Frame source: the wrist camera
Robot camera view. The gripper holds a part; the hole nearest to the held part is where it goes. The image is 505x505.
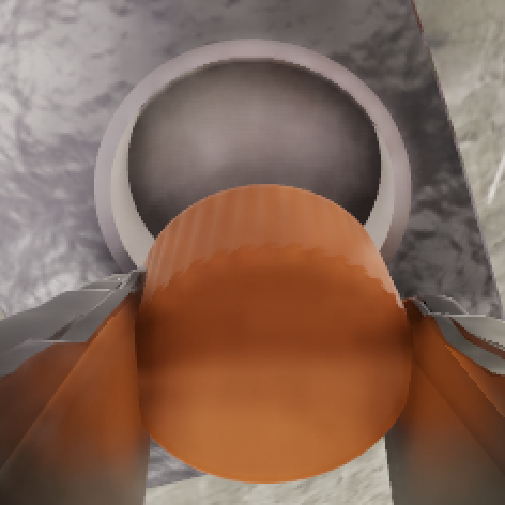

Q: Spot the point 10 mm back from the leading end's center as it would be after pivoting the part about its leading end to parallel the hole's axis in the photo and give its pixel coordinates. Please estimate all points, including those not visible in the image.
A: (263, 353)
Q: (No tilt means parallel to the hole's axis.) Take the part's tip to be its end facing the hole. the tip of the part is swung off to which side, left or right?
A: left
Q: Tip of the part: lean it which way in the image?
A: Right
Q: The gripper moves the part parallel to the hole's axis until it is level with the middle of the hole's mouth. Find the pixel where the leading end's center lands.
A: (263, 294)
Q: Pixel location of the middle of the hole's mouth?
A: (251, 200)
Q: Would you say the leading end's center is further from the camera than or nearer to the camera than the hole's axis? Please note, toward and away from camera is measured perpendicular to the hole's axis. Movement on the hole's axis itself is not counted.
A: Further
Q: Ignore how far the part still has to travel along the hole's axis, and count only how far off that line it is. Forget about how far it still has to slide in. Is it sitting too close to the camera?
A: No
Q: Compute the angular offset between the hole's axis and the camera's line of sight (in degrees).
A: 21.5
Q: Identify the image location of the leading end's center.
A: (263, 303)
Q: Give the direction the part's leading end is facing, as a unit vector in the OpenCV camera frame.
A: [-0.10, -0.29, 0.95]
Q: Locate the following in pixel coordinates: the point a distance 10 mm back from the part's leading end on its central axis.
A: (268, 352)
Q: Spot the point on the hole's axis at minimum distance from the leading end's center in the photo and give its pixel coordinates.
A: (251, 207)
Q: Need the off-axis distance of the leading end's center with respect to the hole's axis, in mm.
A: 11.7
